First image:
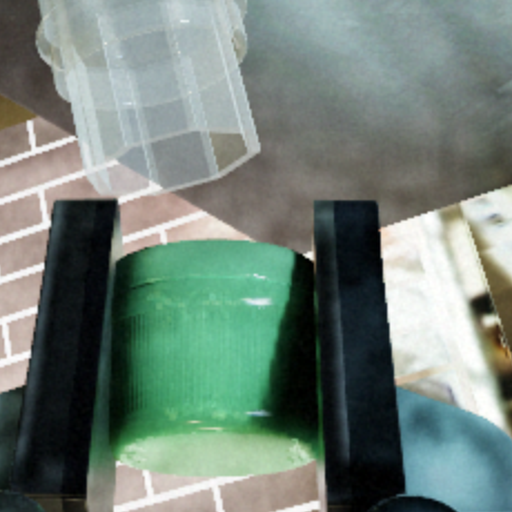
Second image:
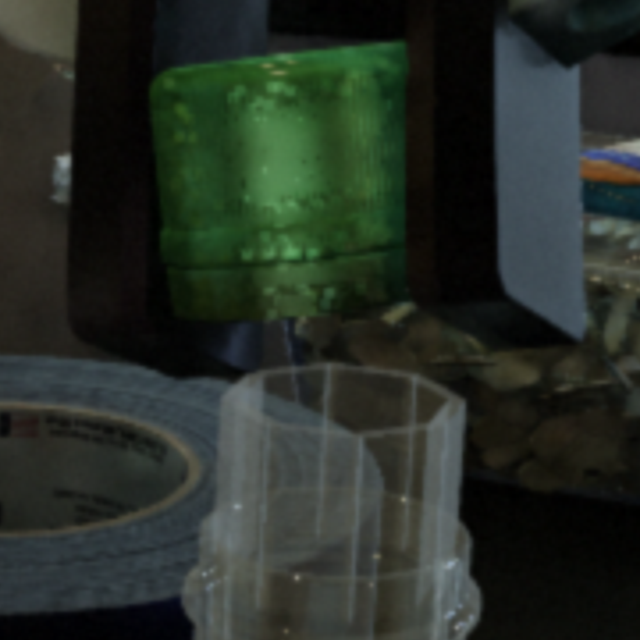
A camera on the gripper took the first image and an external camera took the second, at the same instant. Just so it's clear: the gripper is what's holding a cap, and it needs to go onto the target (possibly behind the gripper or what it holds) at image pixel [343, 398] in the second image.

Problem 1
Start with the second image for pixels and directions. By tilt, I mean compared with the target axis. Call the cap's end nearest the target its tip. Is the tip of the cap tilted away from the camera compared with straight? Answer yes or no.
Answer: no
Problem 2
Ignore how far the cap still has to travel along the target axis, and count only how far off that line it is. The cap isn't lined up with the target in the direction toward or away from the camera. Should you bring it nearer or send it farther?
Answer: Farther
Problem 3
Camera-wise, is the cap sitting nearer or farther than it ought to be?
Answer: nearer
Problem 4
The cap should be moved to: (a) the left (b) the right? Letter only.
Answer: b
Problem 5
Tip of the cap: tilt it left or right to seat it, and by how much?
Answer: Left by 10.1°
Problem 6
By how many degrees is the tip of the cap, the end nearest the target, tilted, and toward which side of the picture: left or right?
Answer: 10.1° to the right
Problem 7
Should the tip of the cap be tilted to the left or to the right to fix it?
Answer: The tip should be tilted to the left.
